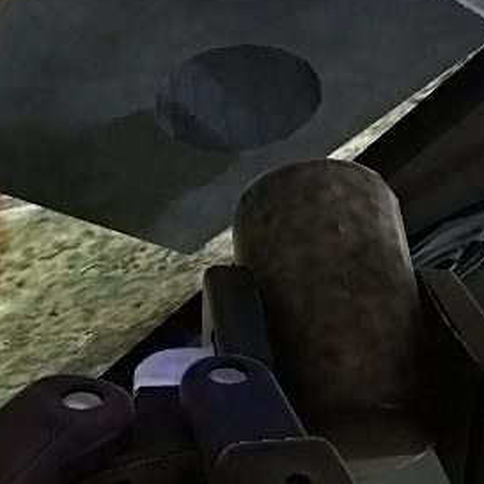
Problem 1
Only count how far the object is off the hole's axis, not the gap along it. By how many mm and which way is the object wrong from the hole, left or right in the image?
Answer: 11 mm right
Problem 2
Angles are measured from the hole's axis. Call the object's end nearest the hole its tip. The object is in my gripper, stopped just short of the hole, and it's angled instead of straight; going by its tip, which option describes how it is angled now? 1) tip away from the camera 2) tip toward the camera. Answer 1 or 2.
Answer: 1
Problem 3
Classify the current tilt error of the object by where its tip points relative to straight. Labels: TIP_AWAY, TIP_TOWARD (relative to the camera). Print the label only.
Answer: TIP_AWAY
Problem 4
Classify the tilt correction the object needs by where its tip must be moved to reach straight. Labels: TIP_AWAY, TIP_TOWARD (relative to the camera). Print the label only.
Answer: TIP_TOWARD
